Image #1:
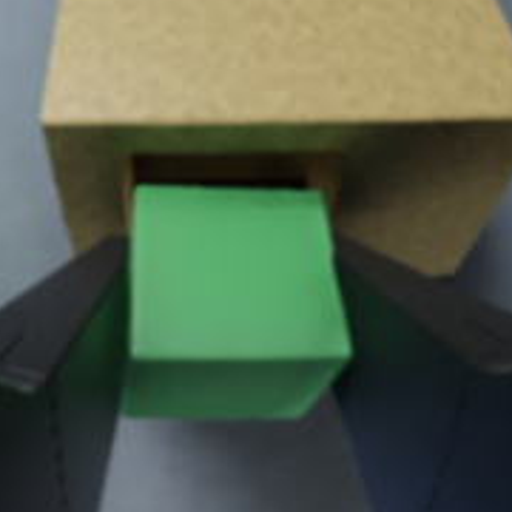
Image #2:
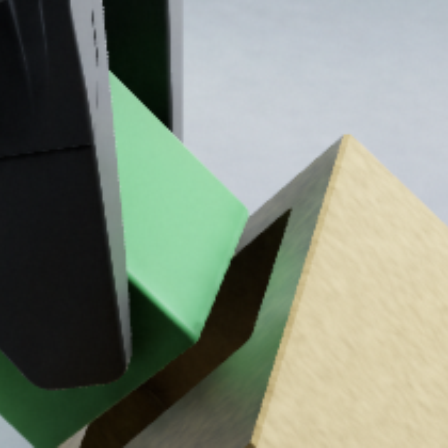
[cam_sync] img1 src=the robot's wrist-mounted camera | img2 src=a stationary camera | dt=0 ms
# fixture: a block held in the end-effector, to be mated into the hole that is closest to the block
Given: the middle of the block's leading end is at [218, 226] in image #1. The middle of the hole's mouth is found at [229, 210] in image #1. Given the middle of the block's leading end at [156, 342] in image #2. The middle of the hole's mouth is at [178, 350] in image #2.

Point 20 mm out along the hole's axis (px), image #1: [236, 321]
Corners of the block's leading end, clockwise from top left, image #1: [138, 175], [322, 183], [283, 267], [128, 262]
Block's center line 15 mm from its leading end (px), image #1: [224, 307]
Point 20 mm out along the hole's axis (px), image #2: [52, 231]
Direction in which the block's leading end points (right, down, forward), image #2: [0.71, 0.69, 0.11]
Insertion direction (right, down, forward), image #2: [0.72, 0.68, 0.09]
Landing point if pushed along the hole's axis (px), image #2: [168, 353]
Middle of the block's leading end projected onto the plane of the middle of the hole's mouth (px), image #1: [218, 217]
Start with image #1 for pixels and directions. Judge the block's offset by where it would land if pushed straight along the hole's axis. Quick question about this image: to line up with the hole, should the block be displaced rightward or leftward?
It should be displaced rightward.
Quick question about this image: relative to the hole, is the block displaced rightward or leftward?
It's displaced leftward.
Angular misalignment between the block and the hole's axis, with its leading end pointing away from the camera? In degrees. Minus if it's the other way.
1
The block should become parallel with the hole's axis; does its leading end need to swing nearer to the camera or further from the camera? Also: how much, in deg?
1° nearer
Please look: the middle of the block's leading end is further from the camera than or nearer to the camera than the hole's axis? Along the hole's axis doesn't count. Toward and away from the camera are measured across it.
Further
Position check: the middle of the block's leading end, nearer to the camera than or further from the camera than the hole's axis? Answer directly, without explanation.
Further
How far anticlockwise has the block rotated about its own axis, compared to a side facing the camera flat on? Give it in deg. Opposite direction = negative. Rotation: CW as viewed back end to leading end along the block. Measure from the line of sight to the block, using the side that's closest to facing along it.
-11
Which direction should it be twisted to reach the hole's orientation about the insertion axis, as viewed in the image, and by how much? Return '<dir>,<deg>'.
counterclockwise,6
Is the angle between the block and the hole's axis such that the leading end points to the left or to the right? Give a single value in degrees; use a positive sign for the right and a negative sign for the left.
-1
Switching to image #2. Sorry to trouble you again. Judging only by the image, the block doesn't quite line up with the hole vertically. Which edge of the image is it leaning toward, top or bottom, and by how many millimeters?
Bottom, 1.0 mm
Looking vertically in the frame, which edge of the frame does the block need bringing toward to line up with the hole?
The top edge
